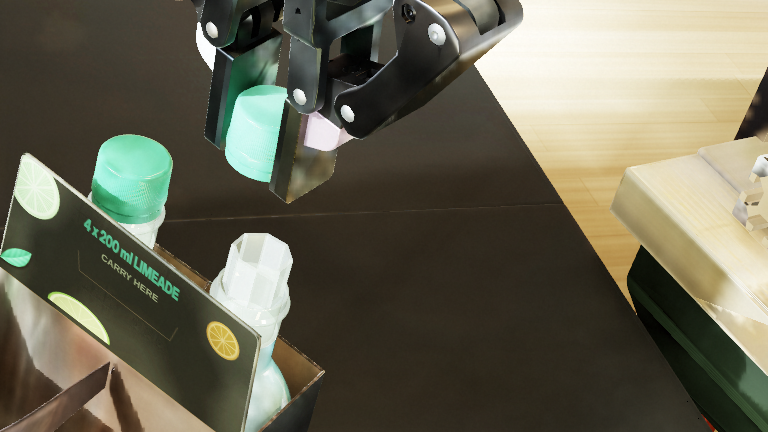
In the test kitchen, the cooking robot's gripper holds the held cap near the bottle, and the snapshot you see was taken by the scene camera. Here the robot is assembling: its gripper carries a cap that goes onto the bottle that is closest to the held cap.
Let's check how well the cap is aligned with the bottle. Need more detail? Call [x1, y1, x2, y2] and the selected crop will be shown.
[120, 50, 410, 340]
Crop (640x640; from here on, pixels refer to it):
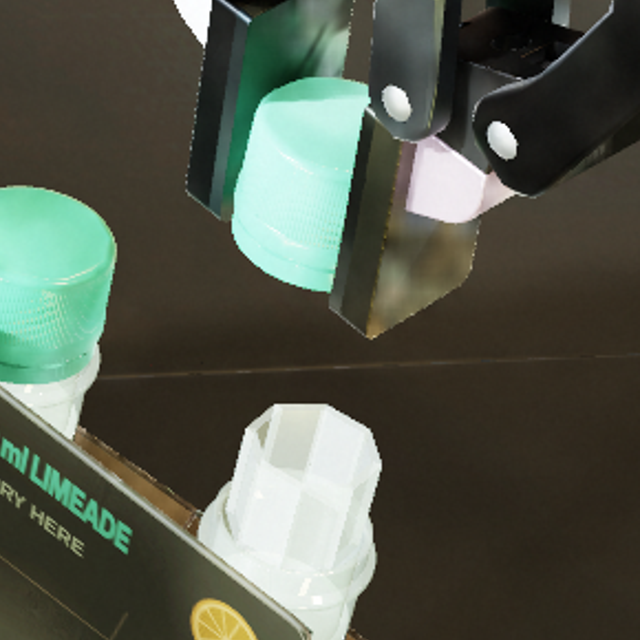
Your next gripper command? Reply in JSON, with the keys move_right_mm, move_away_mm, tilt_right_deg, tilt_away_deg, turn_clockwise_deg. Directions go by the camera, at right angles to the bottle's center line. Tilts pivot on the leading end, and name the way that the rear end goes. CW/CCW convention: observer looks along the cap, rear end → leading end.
{"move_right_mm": 7.0, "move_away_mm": -4.9, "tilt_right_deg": 1, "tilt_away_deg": -1, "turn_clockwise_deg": 0}
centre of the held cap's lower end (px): (317, 238)
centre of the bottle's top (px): (314, 446)
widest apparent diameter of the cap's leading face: 174 px
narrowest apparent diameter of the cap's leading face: 101 px
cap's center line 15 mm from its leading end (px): (338, 153)
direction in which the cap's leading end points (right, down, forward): [-0.23, 0.77, 0.59]
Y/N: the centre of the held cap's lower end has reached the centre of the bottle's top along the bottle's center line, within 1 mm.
no
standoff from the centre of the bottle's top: 32.8 mm
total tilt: 1°
